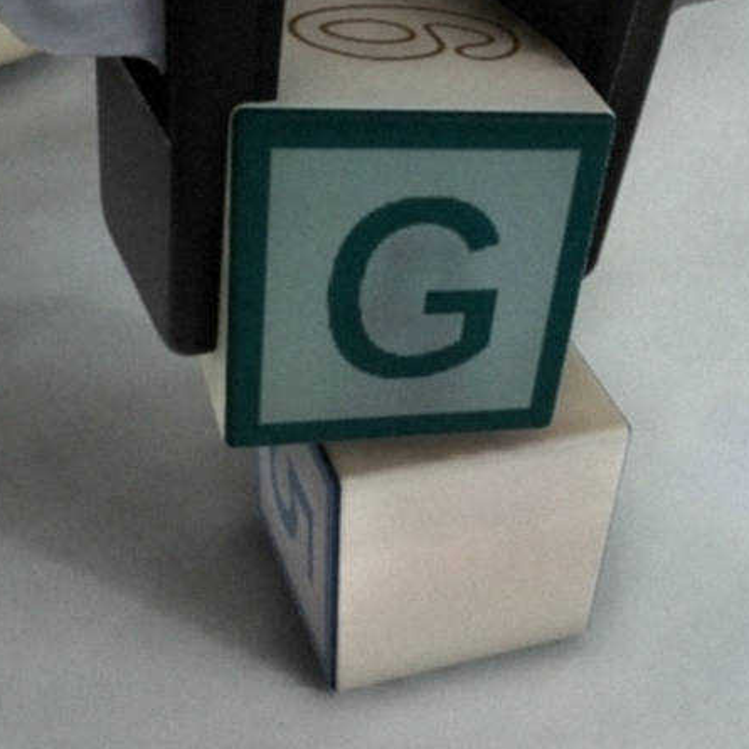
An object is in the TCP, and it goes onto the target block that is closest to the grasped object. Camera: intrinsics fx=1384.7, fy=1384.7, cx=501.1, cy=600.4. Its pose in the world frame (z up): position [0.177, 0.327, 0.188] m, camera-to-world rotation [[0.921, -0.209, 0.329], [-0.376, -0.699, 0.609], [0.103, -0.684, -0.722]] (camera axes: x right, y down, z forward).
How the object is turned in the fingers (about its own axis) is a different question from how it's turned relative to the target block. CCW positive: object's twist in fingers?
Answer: -12°
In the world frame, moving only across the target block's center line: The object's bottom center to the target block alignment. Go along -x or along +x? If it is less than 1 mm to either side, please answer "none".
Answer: +x
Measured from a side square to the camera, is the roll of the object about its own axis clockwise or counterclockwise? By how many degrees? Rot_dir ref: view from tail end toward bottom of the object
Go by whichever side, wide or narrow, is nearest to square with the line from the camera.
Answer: Counterclockwise, 17 degrees
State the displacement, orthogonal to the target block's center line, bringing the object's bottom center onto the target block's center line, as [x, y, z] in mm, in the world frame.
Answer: [8.6, 0.5, 0.0]
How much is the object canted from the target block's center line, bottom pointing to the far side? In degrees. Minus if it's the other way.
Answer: -4
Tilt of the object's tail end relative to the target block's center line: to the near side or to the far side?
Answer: Far side
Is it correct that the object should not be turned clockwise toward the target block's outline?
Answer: Yes
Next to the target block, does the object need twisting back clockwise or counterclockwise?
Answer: counterclockwise
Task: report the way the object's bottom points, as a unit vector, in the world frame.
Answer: [-0.07, -0.05, -1.00]
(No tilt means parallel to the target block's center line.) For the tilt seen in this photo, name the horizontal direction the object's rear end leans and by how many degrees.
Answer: Right, 3°
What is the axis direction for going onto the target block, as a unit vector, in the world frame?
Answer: [0.00, 0.00, -1.00]
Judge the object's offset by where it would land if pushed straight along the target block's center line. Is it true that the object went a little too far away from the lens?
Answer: No
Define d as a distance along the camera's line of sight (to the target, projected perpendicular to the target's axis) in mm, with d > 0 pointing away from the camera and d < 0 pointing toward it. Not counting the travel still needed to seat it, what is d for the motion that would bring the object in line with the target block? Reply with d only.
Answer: 3.6
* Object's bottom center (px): (355, 349)
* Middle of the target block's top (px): (436, 358)
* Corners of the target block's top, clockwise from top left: (245, 293), (517, 255), (638, 428), (335, 485)
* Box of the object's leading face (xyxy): [172, 265, 553, 454]
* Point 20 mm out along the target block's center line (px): (451, 175)
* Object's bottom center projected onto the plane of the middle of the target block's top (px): (354, 374)
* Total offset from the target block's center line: 8.6 mm
